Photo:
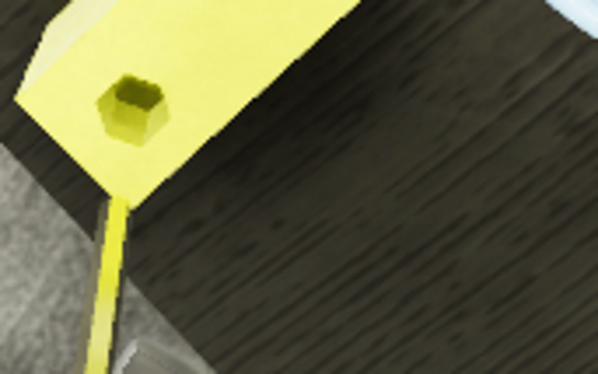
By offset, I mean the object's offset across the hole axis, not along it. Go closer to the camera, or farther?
Closer.
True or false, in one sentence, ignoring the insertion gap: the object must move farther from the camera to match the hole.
False, it must not move farther from the camera.
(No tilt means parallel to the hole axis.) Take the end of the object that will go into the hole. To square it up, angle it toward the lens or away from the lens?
Away from the lens
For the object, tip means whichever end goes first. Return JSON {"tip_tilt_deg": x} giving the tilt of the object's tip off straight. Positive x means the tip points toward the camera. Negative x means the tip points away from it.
{"tip_tilt_deg": 8}
